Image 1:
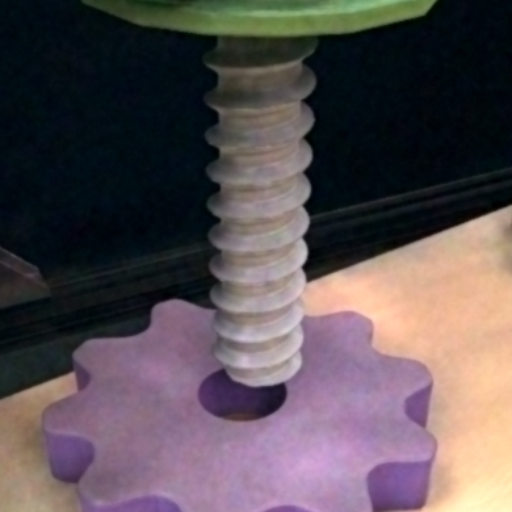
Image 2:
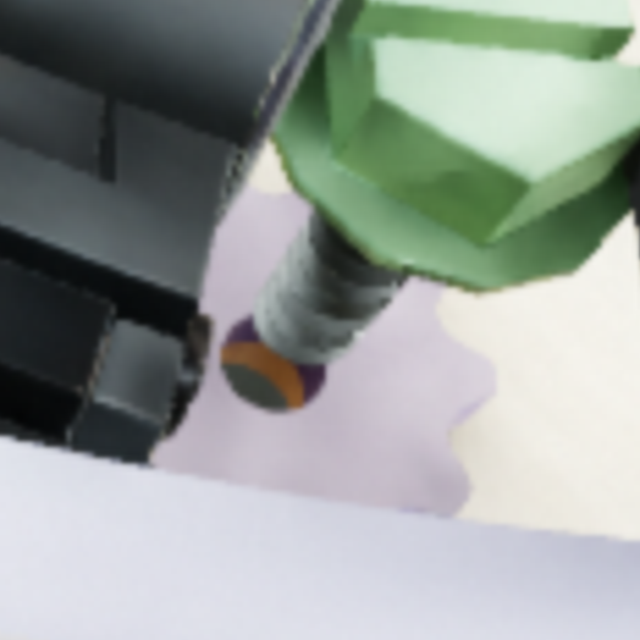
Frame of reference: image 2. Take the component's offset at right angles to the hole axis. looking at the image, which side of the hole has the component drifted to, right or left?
right

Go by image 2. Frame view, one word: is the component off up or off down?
up

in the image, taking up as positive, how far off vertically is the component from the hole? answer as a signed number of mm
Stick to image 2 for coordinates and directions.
+2.7 mm

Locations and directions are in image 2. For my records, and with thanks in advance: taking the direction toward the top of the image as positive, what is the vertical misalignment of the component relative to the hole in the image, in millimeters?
+2.7 mm
